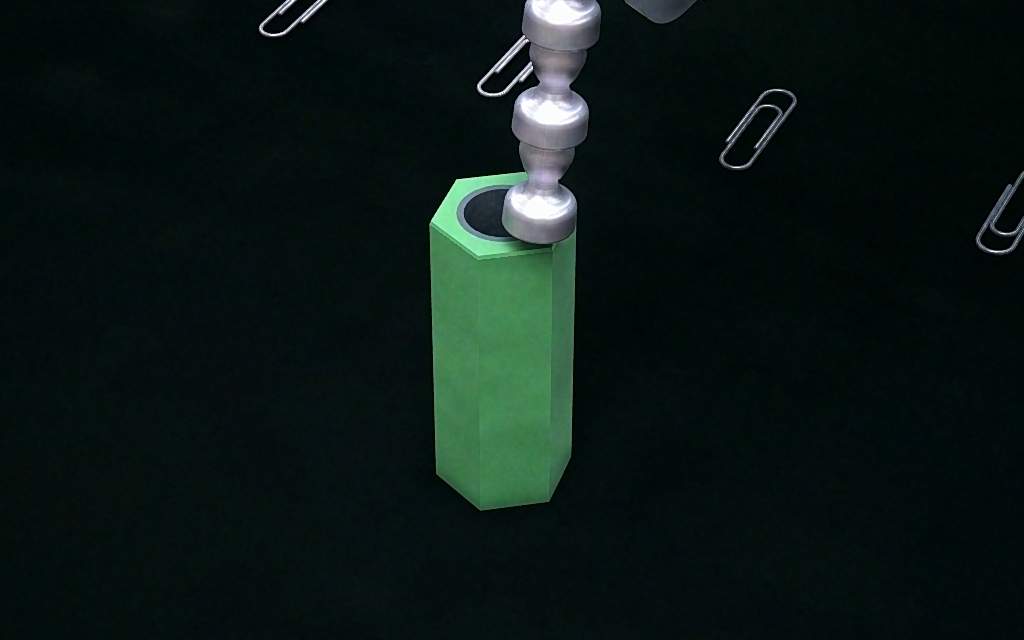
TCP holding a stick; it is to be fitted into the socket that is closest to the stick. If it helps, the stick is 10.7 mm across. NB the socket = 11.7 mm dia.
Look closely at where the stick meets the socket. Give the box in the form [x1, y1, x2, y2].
[400, 0, 820, 420]
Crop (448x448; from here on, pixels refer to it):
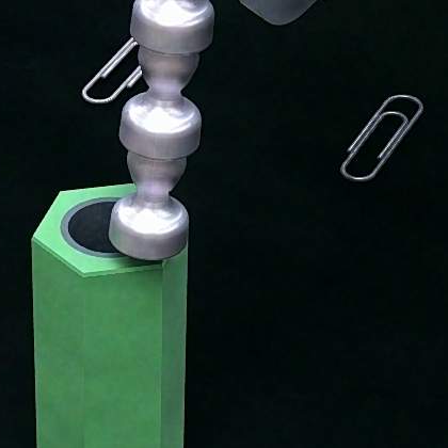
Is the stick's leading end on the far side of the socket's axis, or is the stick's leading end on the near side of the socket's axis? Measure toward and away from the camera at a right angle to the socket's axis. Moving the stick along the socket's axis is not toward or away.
near side
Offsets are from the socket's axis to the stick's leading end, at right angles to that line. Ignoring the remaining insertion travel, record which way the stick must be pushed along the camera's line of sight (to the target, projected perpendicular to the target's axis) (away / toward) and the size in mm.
Away, 6.1 mm
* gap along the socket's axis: 2.5 mm
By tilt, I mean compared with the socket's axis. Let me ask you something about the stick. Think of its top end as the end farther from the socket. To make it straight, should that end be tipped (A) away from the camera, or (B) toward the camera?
B
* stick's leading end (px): (147, 239)
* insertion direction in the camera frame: [0.00, 0.77, 0.64]
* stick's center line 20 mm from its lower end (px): (162, 113)
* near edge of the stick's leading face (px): (148, 262)
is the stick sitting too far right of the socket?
yes
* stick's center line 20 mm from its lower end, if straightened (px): (148, 119)
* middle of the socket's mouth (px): (110, 227)
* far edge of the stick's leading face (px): (147, 218)
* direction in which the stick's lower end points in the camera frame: [-0.09, 0.81, 0.58]
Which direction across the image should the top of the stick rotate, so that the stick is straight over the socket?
Left
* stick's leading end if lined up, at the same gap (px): (110, 212)
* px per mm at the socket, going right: 7.2
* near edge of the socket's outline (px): (109, 253)
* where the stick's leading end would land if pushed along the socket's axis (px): (147, 254)
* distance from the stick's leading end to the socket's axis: 8.0 mm
